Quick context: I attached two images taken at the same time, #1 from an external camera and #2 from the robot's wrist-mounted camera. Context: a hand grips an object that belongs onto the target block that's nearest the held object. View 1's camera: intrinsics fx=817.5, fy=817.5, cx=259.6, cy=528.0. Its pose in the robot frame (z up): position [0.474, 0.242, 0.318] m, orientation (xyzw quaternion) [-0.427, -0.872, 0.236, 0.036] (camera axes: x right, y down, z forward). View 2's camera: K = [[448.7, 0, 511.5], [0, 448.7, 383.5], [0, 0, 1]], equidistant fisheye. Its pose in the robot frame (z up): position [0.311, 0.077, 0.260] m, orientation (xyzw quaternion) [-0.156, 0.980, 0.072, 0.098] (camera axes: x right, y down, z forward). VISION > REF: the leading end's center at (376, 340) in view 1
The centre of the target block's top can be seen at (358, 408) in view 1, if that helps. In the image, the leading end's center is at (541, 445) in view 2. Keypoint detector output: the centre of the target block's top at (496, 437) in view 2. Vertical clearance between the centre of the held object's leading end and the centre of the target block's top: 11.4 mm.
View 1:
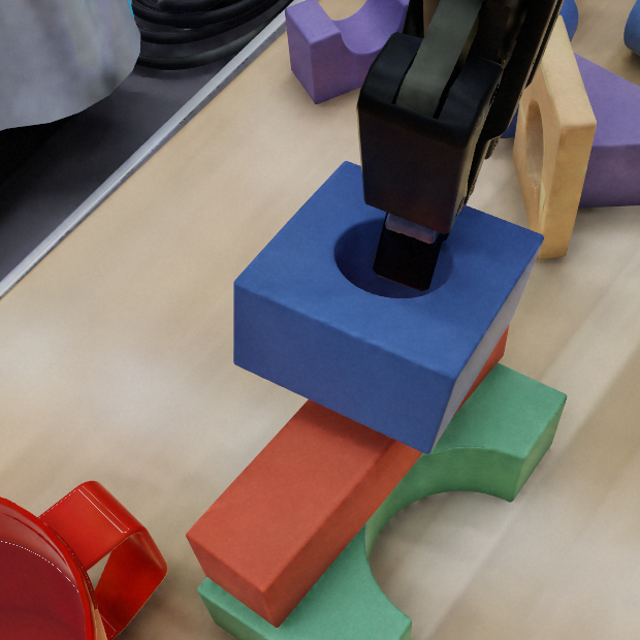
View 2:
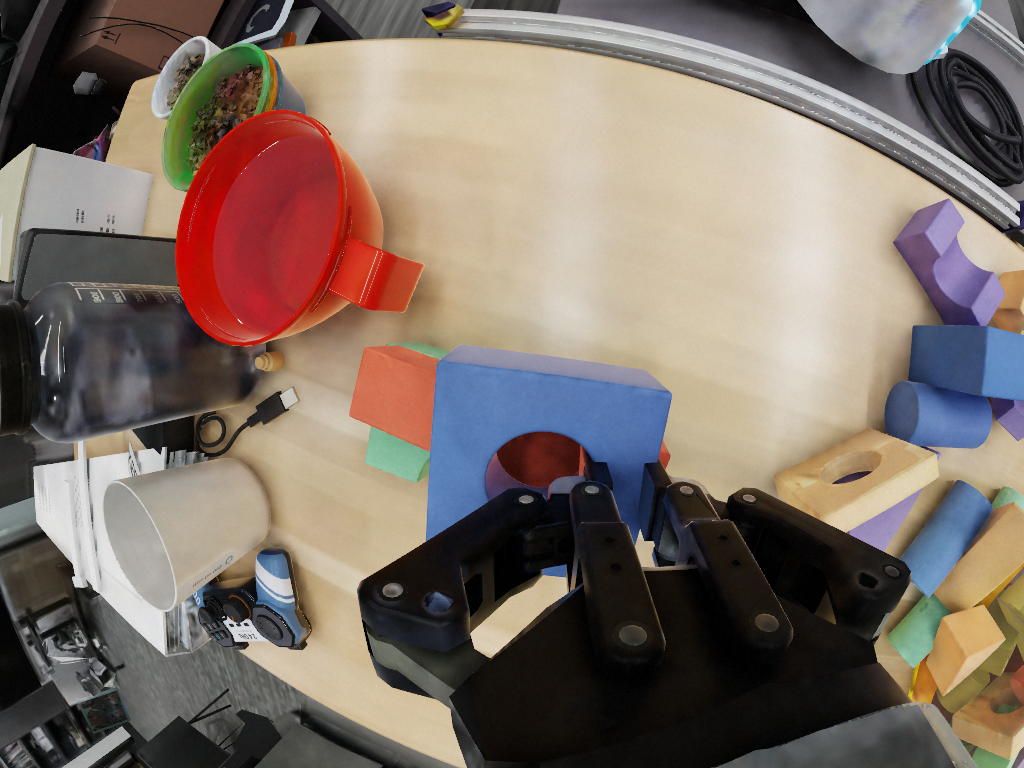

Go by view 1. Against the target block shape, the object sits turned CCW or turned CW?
CCW

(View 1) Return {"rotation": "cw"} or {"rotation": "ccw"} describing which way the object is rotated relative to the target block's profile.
{"rotation": "ccw"}

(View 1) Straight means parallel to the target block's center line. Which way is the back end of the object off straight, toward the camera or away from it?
Away from the camera, by 6°.

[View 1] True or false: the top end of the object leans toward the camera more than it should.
False

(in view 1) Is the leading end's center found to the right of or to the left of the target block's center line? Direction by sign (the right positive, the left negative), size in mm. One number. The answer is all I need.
7.3

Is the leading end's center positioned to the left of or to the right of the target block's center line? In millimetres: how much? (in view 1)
7.3 mm right

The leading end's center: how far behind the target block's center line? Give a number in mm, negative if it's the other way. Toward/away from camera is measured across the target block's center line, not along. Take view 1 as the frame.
20.5

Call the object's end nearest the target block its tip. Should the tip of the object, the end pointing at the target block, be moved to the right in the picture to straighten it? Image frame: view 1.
Yes

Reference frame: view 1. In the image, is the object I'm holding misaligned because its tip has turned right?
No
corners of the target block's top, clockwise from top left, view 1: (435, 253), (519, 293), (266, 593), (183, 533)
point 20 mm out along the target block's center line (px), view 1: (356, 374)
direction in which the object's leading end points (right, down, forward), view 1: [-0.04, 0.53, 0.85]
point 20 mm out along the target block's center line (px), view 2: (483, 449)
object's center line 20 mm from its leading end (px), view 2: (541, 465)
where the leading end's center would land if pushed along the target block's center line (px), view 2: (545, 439)
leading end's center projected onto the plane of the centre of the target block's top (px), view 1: (377, 360)

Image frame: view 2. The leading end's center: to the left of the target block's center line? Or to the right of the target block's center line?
right
